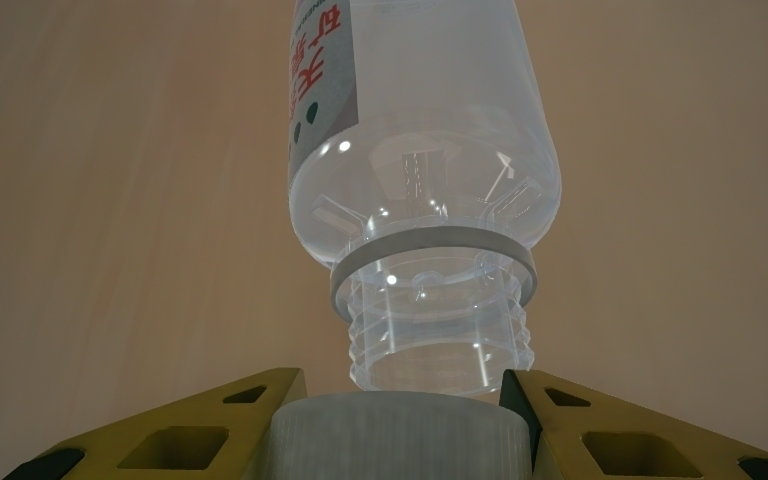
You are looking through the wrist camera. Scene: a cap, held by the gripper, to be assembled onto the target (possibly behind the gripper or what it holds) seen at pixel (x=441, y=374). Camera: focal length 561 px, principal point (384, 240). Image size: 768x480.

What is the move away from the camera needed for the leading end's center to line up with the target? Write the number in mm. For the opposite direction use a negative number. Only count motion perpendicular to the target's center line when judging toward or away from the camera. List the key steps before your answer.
Leading end at (399, 427), target at (441, 374)
Gap along the axis ≈ 9.0 mm
Pushed straight on, it lands at (395, 364)
Its miss has a component of 13.6 px toward the camera
Scale that way ≈ 2.24 px/mm
Offset = 13.6 / 2.24 = 6.1 mm
Final answer: 6.1

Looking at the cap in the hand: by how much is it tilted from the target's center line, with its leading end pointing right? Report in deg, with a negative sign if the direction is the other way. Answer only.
5

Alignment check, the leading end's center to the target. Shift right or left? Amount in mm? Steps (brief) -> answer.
Leading end at (399, 427), target at (441, 374)
Gap along the axis ≈ 9.0 mm
Pushed straight on, it lands at (395, 364)
Its miss has a component of 45.7 px left
Scale that way ≈ 6.61 px/mm
Offset = 45.7 / 6.61 = 6.9 mm
Final answer: right, 6.9 mm
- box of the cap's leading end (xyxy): [272, 390, 528, 453]
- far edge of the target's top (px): (441, 401)
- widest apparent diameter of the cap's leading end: 255 px
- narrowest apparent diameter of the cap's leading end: 62 px
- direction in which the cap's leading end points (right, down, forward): [0.04, -0.85, 0.52]
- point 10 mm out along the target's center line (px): (449, 441)
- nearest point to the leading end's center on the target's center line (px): (448, 434)
